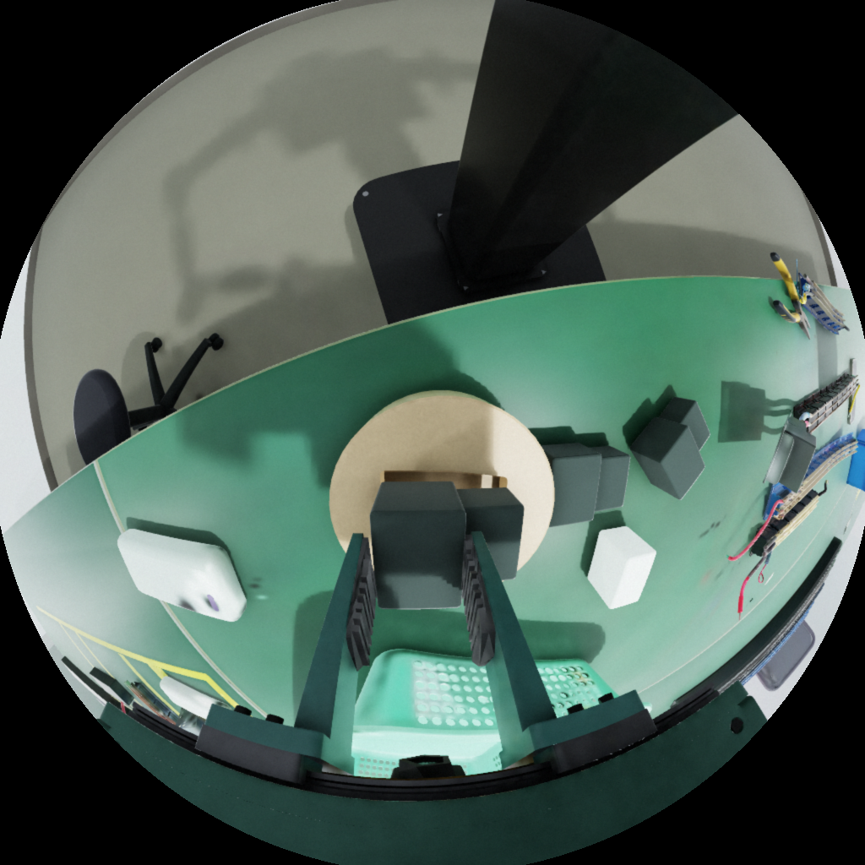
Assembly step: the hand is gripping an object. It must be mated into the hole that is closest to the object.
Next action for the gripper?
Tilt the object's tail end 4 deg away from the camera, pivoting on its leading end. Then guide it straight in.
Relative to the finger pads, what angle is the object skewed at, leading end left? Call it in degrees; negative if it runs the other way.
-1
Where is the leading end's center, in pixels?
[445, 524]
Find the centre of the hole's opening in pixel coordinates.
[444, 514]
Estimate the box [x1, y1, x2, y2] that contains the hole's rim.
[380, 470, 507, 553]
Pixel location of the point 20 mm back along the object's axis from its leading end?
[449, 543]
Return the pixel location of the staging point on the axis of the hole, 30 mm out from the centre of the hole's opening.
[449, 545]
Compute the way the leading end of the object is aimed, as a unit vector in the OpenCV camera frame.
[-0.05, -0.14, 0.99]
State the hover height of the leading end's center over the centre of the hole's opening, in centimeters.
1.1
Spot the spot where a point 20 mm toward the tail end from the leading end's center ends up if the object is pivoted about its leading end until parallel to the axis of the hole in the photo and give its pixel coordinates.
[448, 545]
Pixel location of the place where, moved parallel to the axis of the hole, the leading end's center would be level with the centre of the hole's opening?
[443, 514]
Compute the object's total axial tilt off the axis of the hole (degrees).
4
